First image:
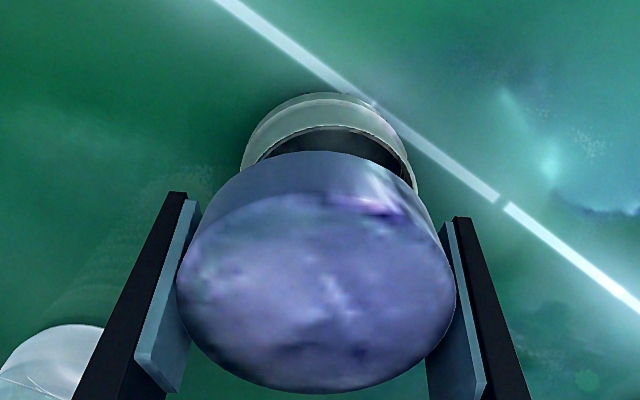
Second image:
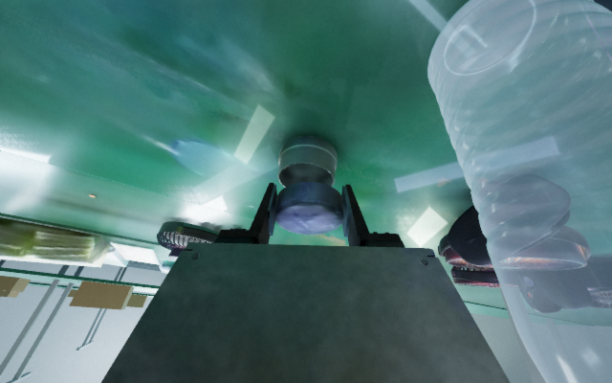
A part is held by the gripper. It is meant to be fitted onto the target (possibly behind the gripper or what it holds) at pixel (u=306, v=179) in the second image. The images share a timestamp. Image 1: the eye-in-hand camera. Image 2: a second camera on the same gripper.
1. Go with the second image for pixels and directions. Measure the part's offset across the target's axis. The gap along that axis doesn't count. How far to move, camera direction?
1 mm away from the camera.
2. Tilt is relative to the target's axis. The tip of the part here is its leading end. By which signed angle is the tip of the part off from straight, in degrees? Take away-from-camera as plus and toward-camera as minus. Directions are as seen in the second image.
+5°
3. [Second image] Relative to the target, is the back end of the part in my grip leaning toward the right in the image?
Yes
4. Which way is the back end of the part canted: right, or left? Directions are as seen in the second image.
It's canted right.
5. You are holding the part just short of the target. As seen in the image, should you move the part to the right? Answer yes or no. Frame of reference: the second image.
No
